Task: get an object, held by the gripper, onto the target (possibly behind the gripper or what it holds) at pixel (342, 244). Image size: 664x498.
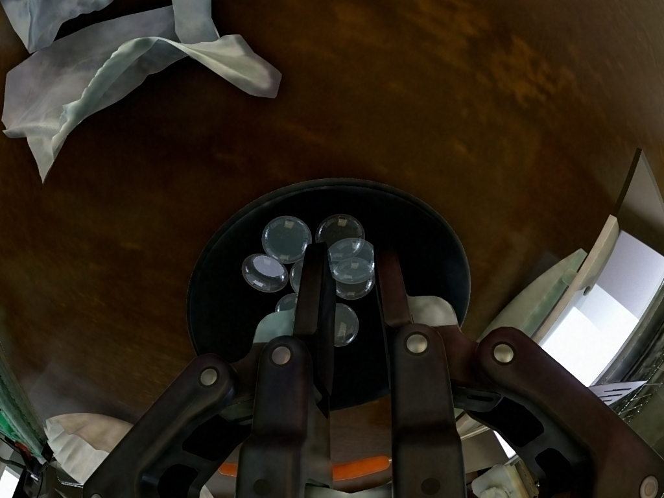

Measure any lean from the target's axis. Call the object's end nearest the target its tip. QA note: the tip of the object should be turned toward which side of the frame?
Left
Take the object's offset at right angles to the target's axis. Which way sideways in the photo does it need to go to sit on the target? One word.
left
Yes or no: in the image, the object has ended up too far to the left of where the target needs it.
No
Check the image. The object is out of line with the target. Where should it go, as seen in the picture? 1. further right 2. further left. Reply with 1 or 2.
2
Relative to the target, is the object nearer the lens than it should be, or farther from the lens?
Farther
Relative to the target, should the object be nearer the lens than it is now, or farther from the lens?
Nearer
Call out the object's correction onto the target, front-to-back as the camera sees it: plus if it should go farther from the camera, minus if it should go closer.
-3.2 mm
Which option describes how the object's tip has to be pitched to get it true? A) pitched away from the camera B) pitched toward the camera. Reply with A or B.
A
